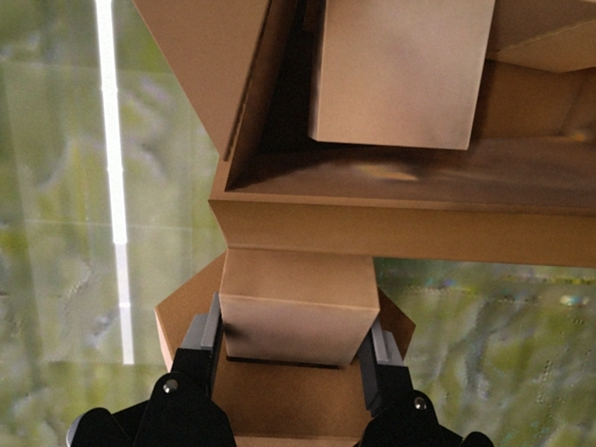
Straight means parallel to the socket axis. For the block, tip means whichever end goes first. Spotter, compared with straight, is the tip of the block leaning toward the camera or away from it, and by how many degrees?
Away from the camera, 15°
